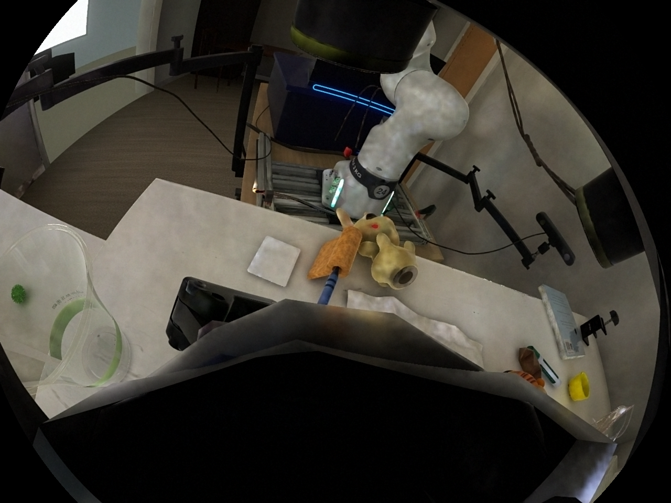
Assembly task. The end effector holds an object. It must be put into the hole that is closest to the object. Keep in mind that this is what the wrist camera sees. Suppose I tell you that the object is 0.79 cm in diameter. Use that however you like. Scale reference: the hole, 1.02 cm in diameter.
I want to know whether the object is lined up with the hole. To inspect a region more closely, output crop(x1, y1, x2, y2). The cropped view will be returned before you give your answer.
crop(310, 220, 410, 320)
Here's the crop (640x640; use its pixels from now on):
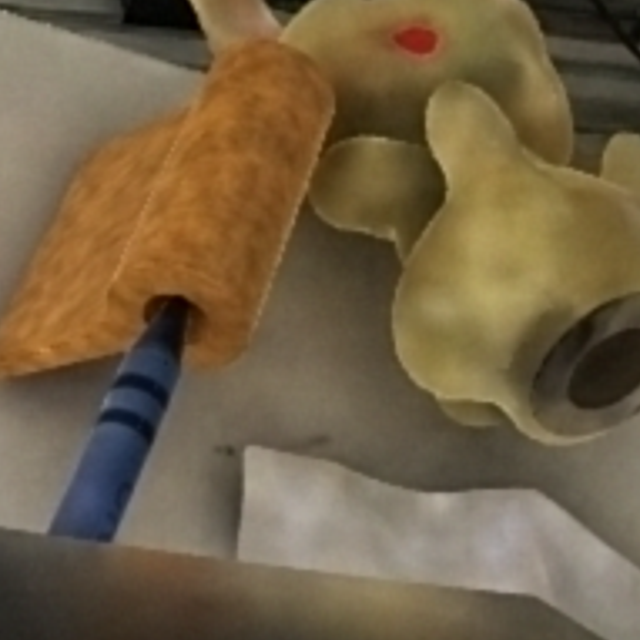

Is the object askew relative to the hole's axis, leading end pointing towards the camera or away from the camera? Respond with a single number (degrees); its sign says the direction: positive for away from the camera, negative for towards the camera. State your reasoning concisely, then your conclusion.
If it were straight, the object would be seen about 50° from end-on
It's seen about 50° from end-on
Its back end leans 50 - 50 = 0°
Answer: 0

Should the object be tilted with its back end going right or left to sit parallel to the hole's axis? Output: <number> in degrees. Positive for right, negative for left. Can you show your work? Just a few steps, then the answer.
Leading end at (180, 301)
30 mm back along its center line: (109, 469)
If it were straight, that would be at (109, 469)
The difference has a component of 0.8 px left
At about 7.95 px/mm, that's 0.8 / 7.95 = 0.1 mm
Its back end leans asin(0.1 / 30) = 0° that way
Answer: 0

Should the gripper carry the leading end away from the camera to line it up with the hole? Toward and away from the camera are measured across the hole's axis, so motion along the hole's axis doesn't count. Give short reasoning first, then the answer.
Leading end at (180, 301), hole at (176, 319)
Gap along the axis ≈ 2.2 mm
Pushed straight in, it lands at (185, 290)
Its miss has a component of 30.6 px towards the camera
Scale that way ≈ 4.57 px/mm
Offset = 30.6 / 4.57 = 6.7 mm
Answer: Yes

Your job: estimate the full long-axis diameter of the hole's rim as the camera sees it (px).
72

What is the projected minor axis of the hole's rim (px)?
45

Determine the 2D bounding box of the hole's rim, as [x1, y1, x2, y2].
[142, 294, 211, 344]

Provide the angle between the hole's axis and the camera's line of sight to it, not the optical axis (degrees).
51

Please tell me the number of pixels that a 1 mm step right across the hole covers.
7.1

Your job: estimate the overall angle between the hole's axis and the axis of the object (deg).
0
